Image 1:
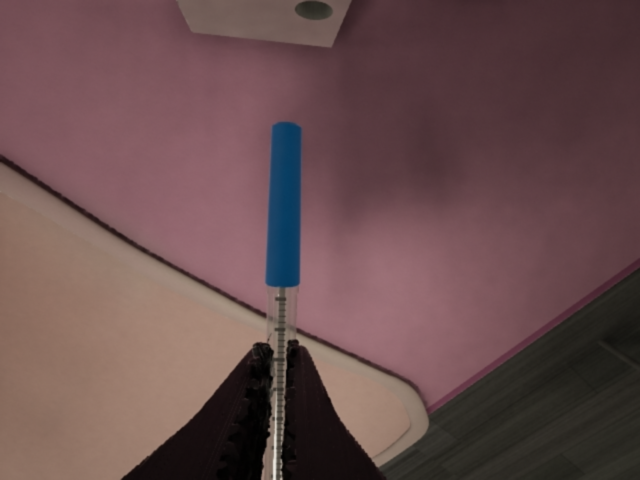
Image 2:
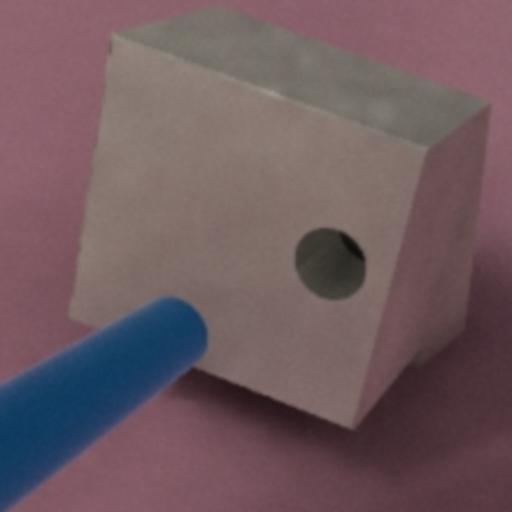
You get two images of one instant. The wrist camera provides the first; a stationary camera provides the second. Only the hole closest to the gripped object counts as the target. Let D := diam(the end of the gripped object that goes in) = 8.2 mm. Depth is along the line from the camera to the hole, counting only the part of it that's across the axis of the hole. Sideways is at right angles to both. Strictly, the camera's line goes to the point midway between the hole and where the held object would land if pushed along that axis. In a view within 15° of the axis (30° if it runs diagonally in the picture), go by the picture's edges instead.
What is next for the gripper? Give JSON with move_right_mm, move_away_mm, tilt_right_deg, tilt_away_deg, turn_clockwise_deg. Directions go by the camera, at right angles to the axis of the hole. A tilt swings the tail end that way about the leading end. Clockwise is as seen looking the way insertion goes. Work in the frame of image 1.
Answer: {"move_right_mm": 5.6, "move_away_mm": 0.4, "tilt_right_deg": -1, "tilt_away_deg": 3, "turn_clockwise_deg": 0}
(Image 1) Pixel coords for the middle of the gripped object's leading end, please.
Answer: (286, 124)
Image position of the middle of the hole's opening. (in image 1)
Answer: (313, 10)
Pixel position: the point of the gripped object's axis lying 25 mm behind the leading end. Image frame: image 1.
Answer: (284, 223)
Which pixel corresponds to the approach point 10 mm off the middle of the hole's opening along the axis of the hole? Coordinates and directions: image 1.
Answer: (312, 53)
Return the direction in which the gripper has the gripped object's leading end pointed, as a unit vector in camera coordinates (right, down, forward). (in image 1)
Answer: [0.03, -1.00, -0.07]
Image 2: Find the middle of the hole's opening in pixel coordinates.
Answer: (330, 264)
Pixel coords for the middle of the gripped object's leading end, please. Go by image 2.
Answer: (176, 330)
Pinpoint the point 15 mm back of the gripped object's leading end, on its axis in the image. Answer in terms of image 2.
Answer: (95, 383)
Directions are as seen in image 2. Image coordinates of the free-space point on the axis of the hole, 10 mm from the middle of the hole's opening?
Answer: (296, 292)
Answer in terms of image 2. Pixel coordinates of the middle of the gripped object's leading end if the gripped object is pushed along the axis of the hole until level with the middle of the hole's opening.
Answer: (288, 248)
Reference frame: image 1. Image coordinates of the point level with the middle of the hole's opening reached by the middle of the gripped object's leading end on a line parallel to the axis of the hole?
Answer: (291, 7)
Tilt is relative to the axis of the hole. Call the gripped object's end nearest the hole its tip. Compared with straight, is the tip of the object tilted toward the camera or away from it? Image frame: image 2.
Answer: The tip is tilted 3.1° away from the camera.
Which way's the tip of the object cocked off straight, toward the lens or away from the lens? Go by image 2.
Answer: Away
